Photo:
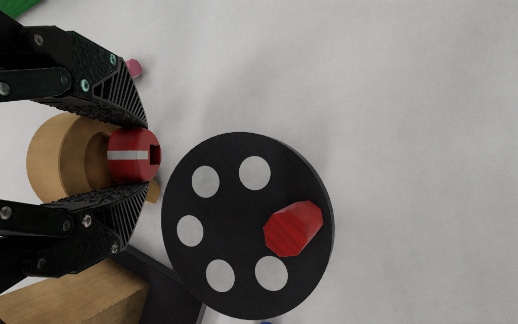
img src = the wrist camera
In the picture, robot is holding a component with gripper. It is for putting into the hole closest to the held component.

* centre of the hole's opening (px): (109, 163)
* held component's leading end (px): (121, 155)
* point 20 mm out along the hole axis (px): (135, 163)
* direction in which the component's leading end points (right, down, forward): [-0.99, 0.00, 0.14]
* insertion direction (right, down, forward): [-0.93, -0.01, 0.37]
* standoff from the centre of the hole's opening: 6 mm
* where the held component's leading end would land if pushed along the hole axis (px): (113, 155)
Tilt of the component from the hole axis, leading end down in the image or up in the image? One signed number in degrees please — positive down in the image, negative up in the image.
+1
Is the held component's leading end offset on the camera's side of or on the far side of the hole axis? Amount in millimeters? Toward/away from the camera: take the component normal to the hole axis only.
far side, 3 mm
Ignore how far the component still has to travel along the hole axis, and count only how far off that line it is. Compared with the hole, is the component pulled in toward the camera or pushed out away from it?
Pushed out
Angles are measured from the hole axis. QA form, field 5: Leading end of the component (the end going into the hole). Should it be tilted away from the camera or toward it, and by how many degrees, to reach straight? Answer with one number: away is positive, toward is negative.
14°
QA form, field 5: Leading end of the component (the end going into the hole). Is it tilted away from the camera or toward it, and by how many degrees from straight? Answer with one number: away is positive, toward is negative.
-14°
